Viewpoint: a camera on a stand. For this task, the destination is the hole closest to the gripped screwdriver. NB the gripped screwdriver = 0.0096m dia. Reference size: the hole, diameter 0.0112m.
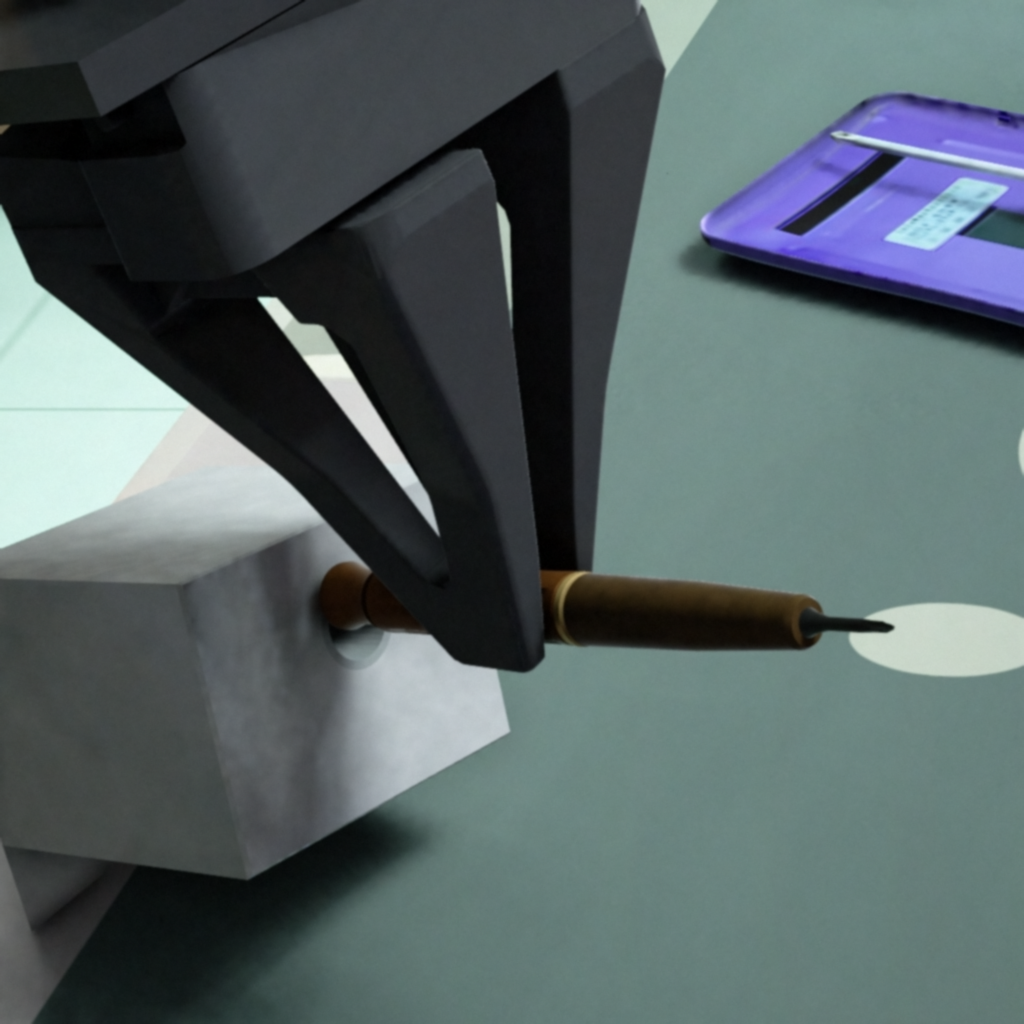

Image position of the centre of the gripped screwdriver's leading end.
x=343, y=595
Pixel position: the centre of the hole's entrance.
x=357, y=620
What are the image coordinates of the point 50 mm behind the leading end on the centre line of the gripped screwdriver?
x=595, y=610
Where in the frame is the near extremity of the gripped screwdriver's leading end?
x=316, y=594
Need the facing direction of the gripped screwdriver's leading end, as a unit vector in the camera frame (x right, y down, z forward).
[-0.68, -0.01, 0.73]
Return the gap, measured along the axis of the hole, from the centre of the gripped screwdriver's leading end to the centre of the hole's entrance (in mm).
1.4 mm
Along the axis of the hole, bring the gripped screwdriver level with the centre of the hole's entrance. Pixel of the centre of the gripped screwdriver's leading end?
x=336, y=595
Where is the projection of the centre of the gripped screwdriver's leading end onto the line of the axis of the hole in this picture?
x=364, y=620
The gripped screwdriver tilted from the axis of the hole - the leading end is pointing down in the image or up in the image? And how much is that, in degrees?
up, 1°
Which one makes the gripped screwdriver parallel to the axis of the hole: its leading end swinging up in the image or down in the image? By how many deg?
down, 1°
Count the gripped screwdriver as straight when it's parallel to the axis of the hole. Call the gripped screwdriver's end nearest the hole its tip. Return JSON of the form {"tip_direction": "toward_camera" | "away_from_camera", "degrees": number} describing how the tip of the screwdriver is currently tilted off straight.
{"tip_direction": "away_from_camera", "degrees": 5}
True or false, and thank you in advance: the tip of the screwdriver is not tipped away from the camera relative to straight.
False
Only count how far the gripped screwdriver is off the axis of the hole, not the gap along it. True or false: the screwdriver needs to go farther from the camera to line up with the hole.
True
